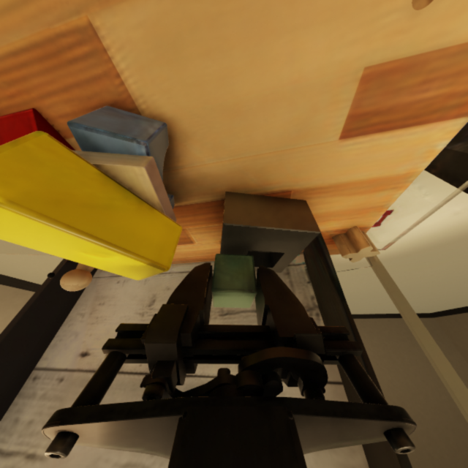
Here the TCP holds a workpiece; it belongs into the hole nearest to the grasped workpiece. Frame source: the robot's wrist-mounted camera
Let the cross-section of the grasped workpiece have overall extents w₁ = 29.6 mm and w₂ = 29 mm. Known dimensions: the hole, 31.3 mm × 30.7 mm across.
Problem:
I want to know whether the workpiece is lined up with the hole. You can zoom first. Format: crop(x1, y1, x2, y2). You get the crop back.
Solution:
crop(160, 160, 360, 360)
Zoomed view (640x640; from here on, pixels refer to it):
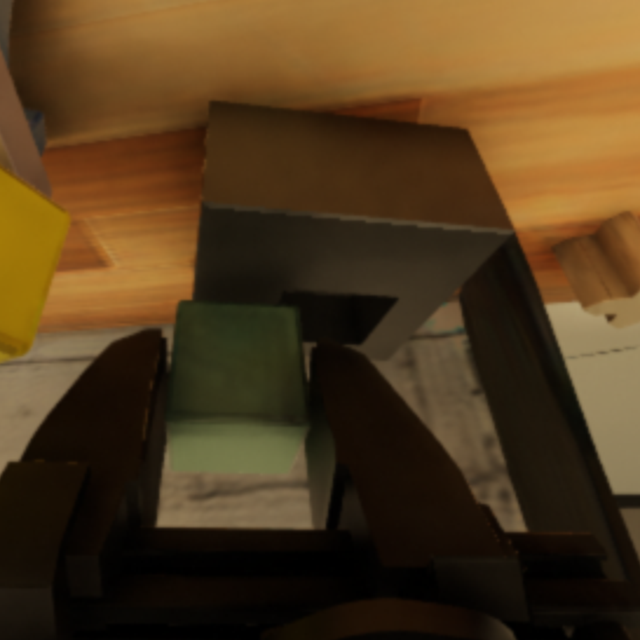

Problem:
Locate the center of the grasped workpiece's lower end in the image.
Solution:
(234, 334)

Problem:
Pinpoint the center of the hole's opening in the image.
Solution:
(326, 320)

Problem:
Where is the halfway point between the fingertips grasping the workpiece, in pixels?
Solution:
(237, 375)

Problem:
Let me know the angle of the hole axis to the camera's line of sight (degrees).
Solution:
63.1°

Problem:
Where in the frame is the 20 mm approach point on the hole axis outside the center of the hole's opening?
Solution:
(335, 389)

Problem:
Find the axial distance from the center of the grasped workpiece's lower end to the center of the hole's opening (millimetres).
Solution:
8.4 mm

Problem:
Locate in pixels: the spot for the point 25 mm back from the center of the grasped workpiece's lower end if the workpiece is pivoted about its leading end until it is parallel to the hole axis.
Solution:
(233, 434)

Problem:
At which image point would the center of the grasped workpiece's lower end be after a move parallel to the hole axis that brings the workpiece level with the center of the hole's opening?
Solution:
(235, 305)

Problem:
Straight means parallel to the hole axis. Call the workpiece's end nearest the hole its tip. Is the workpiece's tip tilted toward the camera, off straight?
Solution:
No.

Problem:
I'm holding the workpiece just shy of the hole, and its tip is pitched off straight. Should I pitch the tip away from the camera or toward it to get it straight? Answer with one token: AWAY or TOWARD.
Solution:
TOWARD

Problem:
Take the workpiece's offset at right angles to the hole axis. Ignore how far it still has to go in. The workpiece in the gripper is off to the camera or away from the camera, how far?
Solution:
To the camera, 10.7 mm.

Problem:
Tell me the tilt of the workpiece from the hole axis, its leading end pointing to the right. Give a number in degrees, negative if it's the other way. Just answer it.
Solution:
-1.4

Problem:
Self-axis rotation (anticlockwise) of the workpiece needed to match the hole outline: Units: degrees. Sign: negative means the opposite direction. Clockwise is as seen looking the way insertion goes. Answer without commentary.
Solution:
-3.0
